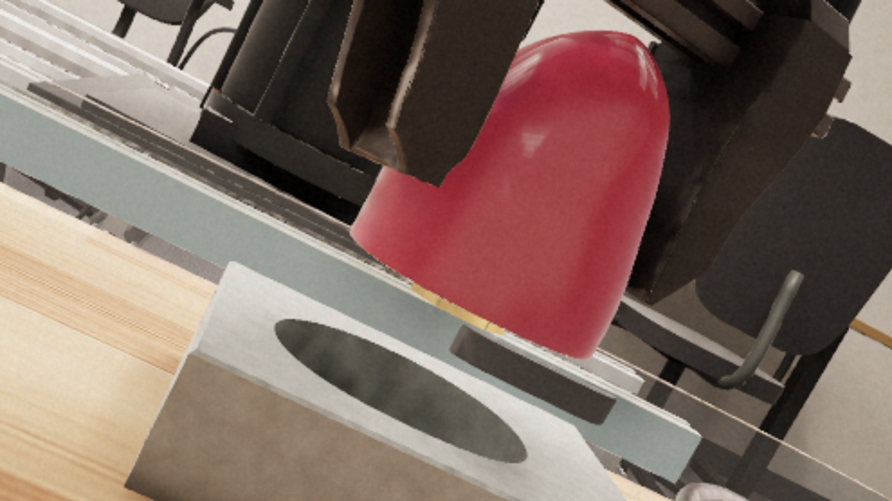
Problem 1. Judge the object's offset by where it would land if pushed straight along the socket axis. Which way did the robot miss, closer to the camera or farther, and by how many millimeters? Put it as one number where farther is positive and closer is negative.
+6 mm
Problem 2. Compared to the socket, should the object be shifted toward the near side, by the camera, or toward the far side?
Toward the near side, 6 mm.
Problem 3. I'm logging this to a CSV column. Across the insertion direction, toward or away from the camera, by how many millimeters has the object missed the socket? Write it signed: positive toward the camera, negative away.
-6
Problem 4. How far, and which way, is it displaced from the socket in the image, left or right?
2 mm right
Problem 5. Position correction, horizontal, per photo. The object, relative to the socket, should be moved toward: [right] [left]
Left
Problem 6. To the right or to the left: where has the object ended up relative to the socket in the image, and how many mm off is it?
To the right, 2 mm
